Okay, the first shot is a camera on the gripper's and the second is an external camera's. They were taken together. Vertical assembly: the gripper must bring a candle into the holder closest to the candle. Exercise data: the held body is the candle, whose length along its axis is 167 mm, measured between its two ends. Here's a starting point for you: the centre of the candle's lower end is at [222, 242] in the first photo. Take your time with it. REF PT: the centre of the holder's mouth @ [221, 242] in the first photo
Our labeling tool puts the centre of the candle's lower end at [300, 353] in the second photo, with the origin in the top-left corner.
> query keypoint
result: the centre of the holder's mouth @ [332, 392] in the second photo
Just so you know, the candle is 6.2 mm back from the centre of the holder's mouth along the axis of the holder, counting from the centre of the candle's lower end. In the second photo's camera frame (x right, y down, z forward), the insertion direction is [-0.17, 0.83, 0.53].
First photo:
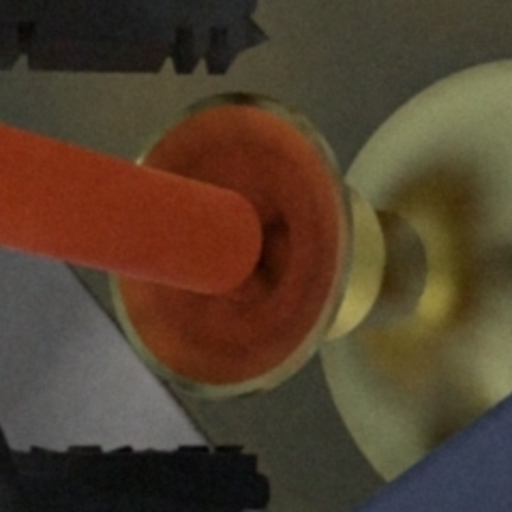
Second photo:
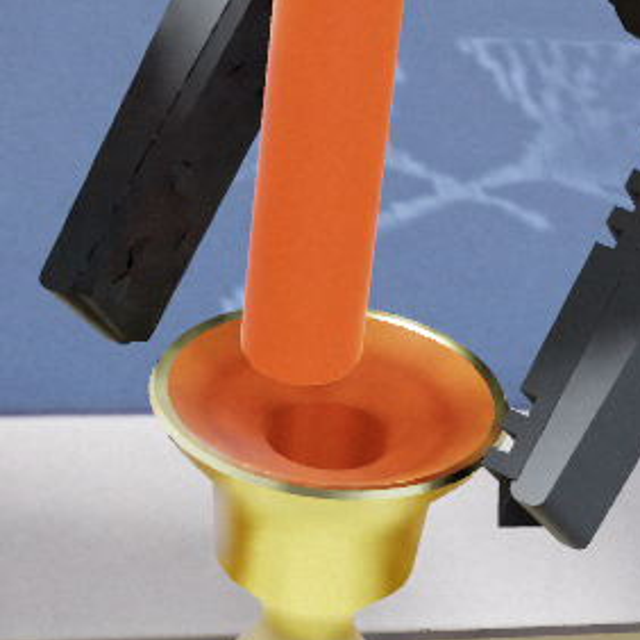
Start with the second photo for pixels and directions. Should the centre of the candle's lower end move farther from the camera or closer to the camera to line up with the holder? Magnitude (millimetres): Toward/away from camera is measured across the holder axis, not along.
farther, 3.5 mm
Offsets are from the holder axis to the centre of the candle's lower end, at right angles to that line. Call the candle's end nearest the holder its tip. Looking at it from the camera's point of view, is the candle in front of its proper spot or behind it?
front
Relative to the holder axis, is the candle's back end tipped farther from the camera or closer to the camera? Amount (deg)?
closer, 3 deg
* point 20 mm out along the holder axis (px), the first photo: [109, 223]
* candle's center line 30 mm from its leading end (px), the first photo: [53, 199]
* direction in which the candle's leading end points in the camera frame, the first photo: [0.61, 0.27, 0.74]
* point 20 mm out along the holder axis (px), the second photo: [351, 214]
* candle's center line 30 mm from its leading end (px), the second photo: [329, 84]
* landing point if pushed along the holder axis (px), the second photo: [294, 408]
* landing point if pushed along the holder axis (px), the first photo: [255, 248]
